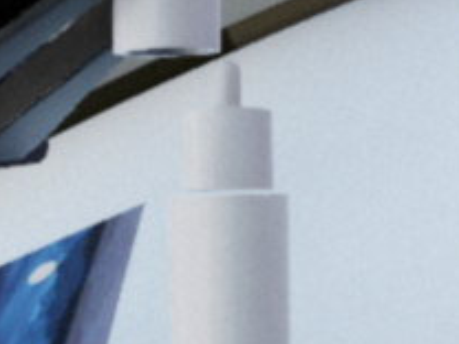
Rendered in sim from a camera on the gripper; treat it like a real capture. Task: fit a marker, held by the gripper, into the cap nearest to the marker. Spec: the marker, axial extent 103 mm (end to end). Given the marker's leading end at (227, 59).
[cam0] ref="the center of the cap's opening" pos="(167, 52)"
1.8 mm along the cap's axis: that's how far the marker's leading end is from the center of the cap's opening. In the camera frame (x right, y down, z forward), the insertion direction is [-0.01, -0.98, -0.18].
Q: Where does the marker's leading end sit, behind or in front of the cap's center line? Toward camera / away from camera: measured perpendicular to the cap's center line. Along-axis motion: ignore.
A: In front
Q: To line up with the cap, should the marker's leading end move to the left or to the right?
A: Left
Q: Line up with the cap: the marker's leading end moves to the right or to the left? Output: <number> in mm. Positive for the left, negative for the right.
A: 7.4
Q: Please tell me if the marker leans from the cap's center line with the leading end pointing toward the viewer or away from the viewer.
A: Away
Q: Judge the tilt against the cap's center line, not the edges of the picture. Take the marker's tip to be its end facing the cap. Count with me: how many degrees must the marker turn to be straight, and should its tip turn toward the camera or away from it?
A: 8 degrees, toward the camera.
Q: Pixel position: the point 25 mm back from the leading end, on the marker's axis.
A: (230, 276)
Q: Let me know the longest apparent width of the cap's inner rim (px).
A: 85 px
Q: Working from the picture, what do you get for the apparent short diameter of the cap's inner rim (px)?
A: 7 px
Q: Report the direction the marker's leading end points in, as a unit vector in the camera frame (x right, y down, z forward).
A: [-0.01, -1.00, -0.04]
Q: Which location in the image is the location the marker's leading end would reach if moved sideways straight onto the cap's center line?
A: (167, 66)
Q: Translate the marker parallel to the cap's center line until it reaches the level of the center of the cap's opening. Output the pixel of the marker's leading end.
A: (227, 44)
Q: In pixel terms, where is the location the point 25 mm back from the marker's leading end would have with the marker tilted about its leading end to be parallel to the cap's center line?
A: (230, 270)
